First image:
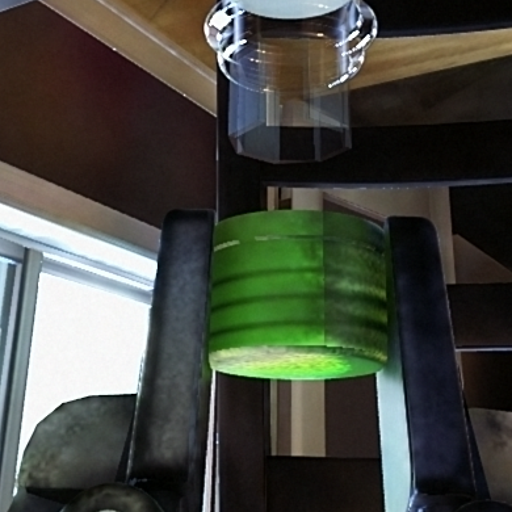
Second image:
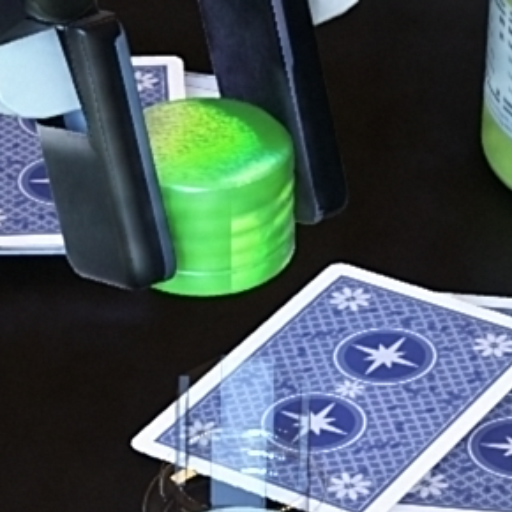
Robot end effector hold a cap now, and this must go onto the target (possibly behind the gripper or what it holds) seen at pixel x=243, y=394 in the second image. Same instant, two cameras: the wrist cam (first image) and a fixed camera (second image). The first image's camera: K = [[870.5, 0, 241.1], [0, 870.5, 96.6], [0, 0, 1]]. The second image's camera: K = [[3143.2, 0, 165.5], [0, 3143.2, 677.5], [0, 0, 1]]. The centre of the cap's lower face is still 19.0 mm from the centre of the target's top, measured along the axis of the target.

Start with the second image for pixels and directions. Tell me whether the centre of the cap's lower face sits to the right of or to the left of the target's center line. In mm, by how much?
Left, 5.7 mm

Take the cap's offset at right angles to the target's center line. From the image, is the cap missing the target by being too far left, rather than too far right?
Yes

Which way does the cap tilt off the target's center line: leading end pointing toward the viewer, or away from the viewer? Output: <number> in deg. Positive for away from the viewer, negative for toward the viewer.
-1

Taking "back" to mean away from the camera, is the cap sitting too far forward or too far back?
too far back
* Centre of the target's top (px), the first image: (291, 142)
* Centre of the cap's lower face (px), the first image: (295, 237)
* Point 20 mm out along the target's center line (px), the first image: (291, 264)
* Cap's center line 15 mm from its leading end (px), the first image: (296, 346)
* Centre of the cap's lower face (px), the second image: (203, 247)
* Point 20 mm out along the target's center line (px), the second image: (244, 278)
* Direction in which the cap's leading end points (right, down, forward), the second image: [0.02, 0.76, 0.65]
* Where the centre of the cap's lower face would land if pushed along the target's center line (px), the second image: (204, 356)
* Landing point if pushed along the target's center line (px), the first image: (294, 114)

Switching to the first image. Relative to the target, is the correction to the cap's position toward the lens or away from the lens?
Away from the lens

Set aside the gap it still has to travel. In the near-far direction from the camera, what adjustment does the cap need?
Move it farther from the camera.

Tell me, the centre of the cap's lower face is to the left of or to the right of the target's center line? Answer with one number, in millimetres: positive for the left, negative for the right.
-0.6
